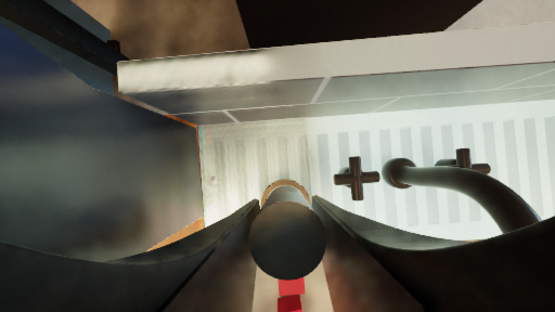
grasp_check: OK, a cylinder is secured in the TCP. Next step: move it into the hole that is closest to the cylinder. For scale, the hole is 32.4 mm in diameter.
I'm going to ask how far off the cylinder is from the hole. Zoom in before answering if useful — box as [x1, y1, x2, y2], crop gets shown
[240, 160, 370, 290]
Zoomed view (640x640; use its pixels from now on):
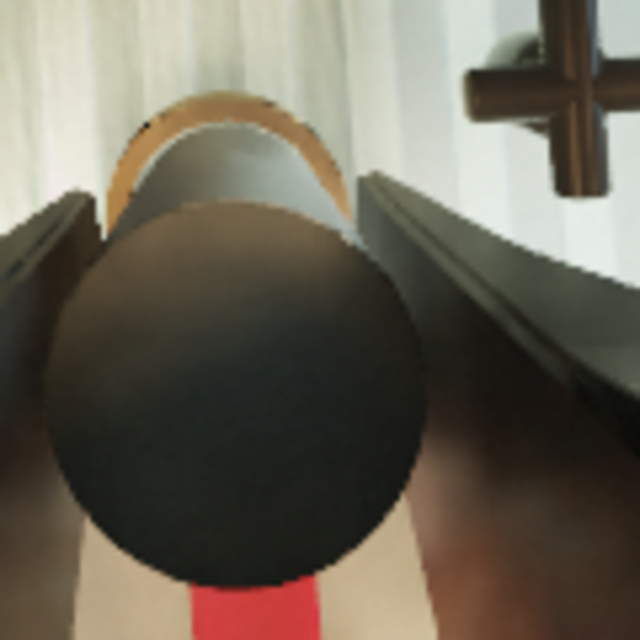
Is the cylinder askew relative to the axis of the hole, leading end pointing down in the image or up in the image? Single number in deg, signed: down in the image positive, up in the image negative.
+3
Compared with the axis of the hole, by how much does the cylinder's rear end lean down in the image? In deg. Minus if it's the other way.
-3
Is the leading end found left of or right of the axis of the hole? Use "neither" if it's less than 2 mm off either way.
neither
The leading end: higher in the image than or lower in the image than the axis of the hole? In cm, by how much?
Higher, 0.25 cm
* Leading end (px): (229, 218)
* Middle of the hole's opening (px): (227, 222)
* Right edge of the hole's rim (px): (328, 222)
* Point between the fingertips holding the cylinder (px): (215, 211)
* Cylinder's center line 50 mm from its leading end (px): (231, 285)
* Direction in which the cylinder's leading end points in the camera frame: [0.03, 0.07, 1.00]
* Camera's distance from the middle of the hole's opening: 18.5 cm
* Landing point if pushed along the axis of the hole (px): (227, 207)
